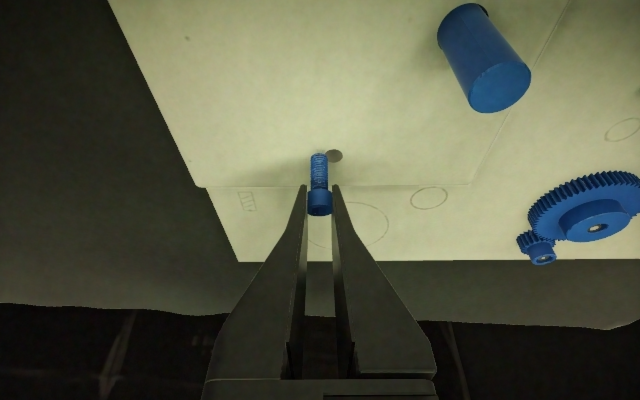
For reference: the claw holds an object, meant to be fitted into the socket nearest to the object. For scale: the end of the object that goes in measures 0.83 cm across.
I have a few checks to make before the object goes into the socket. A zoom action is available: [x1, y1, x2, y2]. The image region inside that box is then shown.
[270, 120, 380, 230]
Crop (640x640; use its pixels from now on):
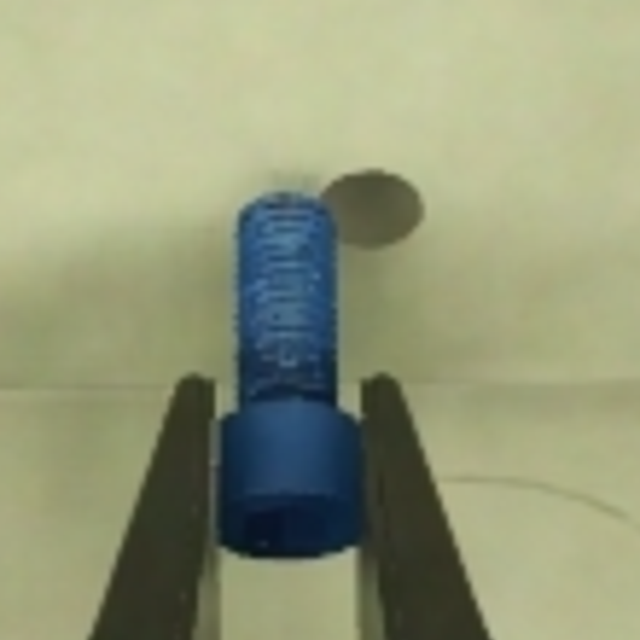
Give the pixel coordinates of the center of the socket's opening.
x=369, y=212
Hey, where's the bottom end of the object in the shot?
x=285, y=221
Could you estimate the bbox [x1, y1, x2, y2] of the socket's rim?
[316, 172, 422, 250]
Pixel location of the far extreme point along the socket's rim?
x=369, y=250
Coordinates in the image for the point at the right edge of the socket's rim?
x=422, y=210
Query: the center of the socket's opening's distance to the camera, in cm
15.8 cm
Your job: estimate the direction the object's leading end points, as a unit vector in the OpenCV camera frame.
[-0.02, -0.89, 0.46]
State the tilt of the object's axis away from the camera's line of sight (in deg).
55°
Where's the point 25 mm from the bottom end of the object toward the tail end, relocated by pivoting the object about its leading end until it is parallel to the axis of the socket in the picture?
x=286, y=453
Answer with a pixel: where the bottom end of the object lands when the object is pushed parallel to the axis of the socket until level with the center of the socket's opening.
x=285, y=203
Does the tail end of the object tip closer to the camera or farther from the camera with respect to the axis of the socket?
Farther
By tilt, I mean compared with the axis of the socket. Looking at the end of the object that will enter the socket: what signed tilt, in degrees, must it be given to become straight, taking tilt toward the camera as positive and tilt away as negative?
-11°
